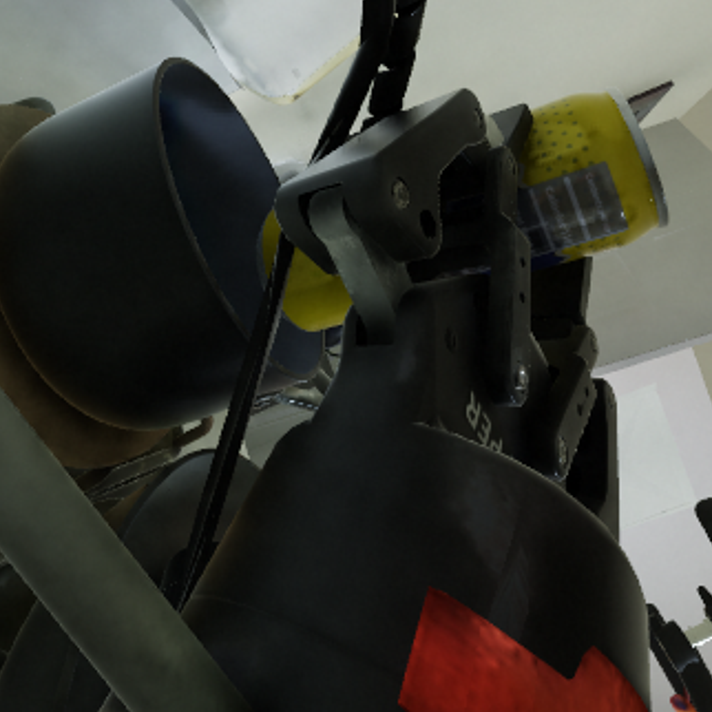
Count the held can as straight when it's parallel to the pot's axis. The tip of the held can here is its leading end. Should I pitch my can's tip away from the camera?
No.

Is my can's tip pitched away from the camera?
Yes.

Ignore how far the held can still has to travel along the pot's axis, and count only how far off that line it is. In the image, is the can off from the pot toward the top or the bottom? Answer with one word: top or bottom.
bottom

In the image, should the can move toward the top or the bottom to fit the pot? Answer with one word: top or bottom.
top

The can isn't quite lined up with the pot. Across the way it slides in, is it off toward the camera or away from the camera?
toward

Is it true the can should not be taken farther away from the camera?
No

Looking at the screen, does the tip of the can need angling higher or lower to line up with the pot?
Lower

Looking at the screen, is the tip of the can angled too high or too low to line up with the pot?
Too high
